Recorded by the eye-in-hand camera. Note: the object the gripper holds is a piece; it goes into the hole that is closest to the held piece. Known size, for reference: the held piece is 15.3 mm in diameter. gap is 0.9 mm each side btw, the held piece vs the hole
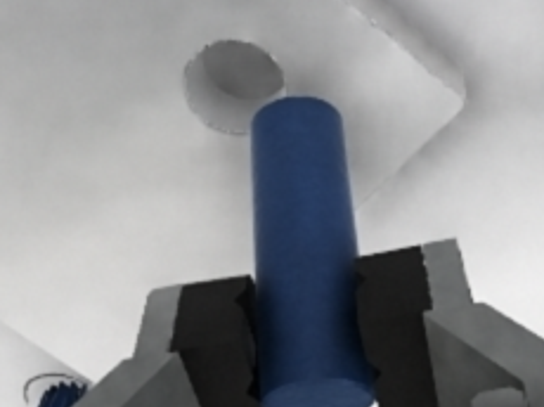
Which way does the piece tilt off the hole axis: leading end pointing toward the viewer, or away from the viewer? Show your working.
Leading end at (296, 126)
30 mm back along its center line: (308, 284)
If it were straight, that would be at (270, 228)
The difference has a component of 52.3 px away from the viewer
At about 5.83 px/mm, that's 52.3 / 5.83 = 9.0 mm
Its tail end leans asin(9.0 / 30) = 17° that way, so its leading end points toward the viewer
So: Toward

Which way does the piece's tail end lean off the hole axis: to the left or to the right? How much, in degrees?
Right, 15°
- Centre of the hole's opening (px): (234, 89)
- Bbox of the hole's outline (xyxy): [184, 41, 285, 134]
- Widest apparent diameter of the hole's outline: 103 px
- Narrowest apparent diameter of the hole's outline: 92 px
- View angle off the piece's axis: 49°
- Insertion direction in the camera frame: [0.05, -0.53, 0.85]
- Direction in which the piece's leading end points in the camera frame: [-0.10, -0.81, 0.58]
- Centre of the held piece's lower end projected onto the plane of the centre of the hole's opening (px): (301, 107)
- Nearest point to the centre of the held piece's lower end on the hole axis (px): (226, 106)
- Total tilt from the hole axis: 24°
